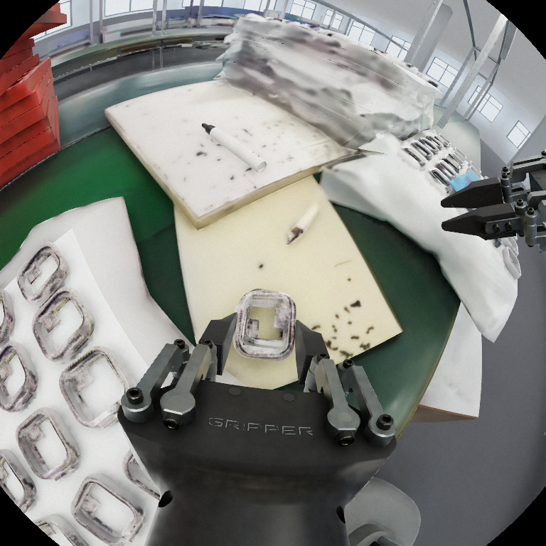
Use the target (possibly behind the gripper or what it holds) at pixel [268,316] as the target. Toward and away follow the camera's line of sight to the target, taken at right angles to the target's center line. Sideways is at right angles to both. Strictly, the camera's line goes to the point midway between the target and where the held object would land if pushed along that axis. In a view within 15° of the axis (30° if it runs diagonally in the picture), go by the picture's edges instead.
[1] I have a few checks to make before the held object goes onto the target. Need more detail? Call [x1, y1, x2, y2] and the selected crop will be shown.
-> [190, 250, 340, 400]
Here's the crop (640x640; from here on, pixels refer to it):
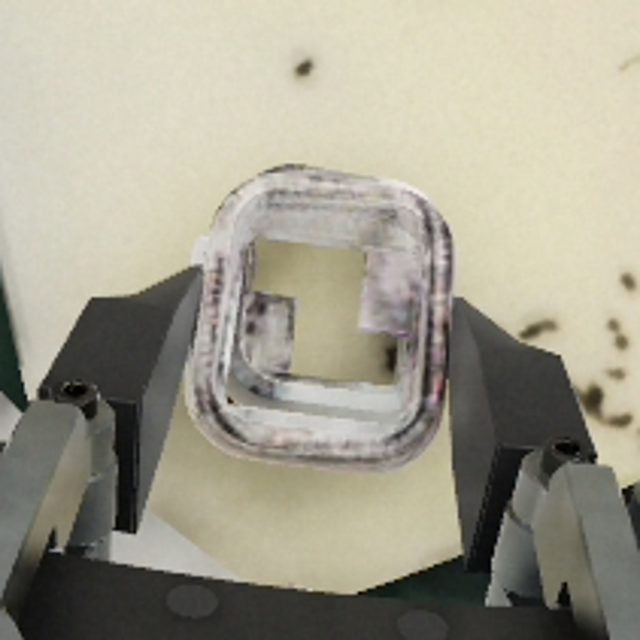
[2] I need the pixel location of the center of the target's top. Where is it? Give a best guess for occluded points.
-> x=336, y=283
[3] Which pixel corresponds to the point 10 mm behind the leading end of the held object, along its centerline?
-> x=325, y=312
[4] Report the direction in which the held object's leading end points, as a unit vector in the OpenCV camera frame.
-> [-0.09, 0.49, 0.87]
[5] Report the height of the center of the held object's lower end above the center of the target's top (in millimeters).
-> 10.0
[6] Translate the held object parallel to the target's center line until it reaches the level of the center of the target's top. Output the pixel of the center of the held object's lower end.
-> x=311, y=344
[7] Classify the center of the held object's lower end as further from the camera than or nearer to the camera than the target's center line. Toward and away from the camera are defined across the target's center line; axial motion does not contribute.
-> Nearer
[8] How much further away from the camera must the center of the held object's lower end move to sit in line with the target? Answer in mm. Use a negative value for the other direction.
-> 12.9
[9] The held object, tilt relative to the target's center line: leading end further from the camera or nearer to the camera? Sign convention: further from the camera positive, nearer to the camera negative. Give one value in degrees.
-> 4
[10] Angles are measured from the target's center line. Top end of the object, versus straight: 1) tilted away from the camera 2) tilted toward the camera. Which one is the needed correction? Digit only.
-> 1
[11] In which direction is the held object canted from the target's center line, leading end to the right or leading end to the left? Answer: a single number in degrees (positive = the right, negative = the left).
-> 6
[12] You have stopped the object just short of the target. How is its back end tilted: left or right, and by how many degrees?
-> Left, 6°
